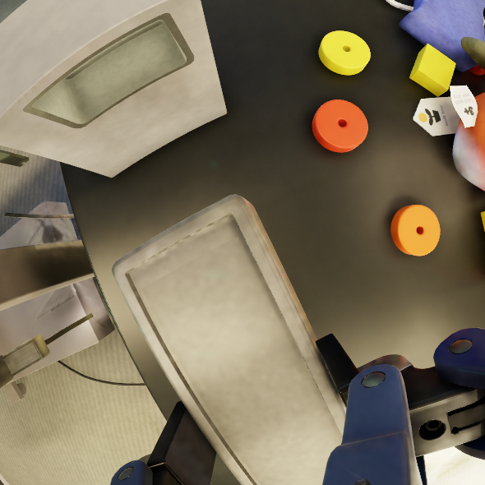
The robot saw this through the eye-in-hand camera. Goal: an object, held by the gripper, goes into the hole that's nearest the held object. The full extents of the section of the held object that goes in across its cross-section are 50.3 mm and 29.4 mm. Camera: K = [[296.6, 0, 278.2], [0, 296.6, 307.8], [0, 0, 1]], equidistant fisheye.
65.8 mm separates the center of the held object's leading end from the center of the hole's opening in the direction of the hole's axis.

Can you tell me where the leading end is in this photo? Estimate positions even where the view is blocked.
(182, 227)
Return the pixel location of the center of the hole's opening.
(113, 77)
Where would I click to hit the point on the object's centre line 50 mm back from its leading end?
(247, 353)
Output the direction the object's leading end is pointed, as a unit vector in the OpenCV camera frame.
[-0.43, -0.87, -0.23]
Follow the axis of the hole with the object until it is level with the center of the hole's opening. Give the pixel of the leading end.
(117, 85)
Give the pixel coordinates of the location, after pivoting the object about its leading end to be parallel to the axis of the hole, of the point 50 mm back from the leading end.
(247, 351)
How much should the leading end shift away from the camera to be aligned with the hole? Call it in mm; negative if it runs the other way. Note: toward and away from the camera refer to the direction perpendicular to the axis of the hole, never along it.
-6.2
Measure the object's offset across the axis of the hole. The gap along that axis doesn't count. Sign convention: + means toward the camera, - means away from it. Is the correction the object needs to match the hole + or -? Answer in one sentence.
The correction is +.
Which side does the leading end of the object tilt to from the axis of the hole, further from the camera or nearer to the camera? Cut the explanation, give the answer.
further
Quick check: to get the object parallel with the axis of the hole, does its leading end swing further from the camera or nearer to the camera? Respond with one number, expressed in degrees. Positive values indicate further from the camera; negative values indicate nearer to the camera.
-2
